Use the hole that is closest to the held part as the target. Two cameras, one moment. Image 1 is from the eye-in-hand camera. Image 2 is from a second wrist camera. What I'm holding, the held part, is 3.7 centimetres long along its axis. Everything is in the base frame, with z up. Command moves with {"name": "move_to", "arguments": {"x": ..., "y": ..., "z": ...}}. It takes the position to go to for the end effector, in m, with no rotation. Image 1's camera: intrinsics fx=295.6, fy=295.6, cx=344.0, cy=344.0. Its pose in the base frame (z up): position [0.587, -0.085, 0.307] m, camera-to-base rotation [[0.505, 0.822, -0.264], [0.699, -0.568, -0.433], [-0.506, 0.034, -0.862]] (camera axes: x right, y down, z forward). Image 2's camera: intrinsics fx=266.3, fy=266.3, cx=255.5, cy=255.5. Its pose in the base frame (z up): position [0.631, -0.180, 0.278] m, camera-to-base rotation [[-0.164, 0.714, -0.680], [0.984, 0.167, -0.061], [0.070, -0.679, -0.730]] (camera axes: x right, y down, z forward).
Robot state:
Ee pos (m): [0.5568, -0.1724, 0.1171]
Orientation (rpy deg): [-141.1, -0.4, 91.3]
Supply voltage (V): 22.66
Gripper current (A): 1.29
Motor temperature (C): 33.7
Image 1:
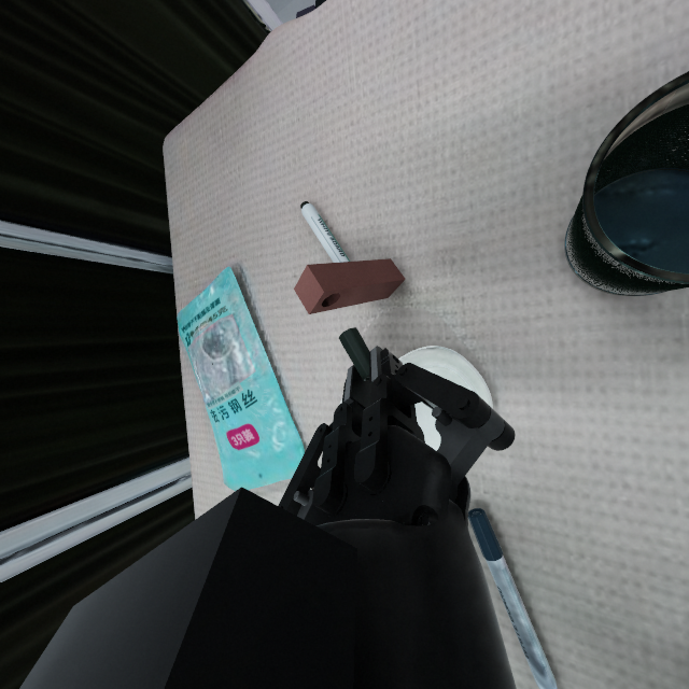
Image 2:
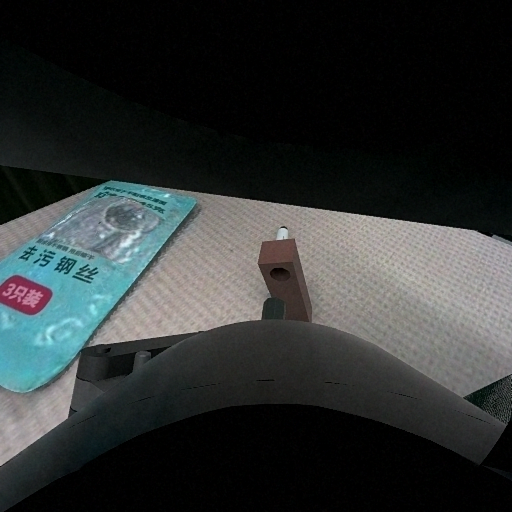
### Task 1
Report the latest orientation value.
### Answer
[-141.1, -0.4, 91.3]
